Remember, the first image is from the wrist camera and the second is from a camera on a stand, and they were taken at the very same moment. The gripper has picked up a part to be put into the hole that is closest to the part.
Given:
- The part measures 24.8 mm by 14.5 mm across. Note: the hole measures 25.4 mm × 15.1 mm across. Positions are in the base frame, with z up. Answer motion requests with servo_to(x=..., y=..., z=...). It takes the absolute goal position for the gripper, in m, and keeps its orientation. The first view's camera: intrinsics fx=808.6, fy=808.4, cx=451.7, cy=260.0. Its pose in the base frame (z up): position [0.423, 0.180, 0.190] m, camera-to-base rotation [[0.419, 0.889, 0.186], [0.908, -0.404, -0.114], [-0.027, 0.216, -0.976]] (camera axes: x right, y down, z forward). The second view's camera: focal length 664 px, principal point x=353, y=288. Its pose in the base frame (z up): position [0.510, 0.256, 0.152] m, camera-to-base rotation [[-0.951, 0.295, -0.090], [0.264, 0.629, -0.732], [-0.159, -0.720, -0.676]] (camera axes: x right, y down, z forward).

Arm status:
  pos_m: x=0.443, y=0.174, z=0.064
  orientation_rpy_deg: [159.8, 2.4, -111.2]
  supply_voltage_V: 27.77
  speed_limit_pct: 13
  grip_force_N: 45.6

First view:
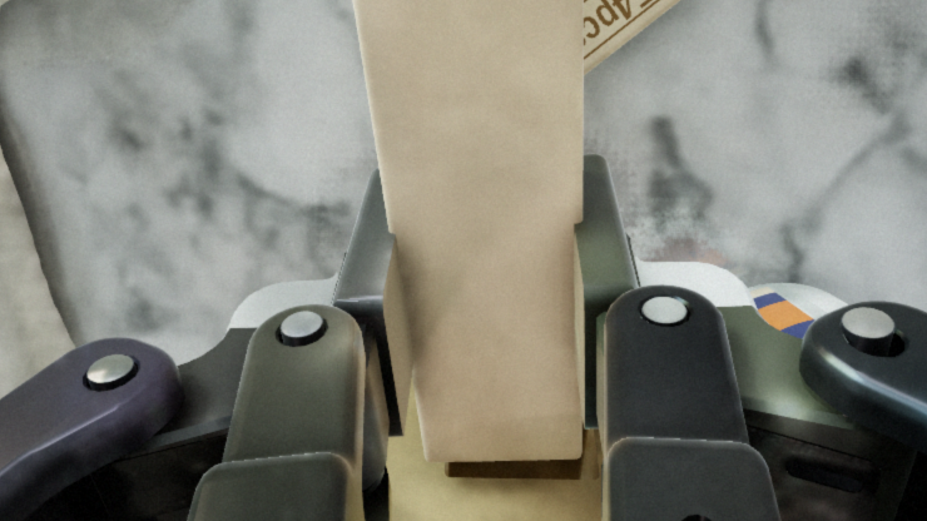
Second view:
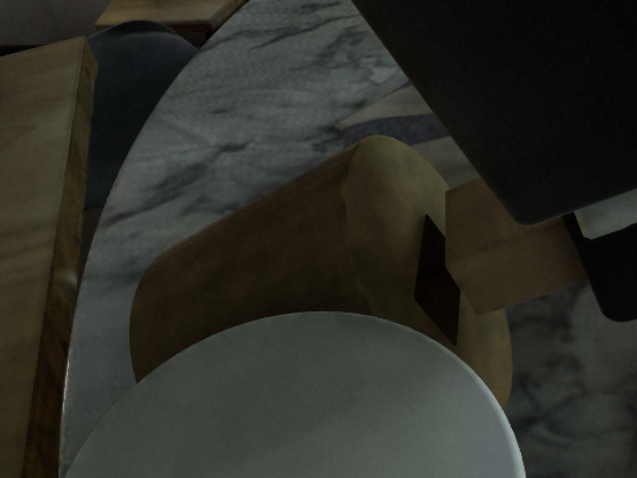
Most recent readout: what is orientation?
[159.8, 2.4, -111.2]
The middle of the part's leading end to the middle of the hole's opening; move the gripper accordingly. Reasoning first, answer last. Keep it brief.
Now at x=0.443, y=0.174, z=0.064
Move by x=0.005, y=0.001, z=-0.004
x: 0.443 + 0.005 = 0.448
y: 0.174 + 0.001 = 0.175
z: 0.064 - 0.004 = 0.060
Answer: servo_to(x=0.448, y=0.175, z=0.060)
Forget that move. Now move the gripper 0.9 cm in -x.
servo_to(x=0.434, y=0.174, z=0.064)
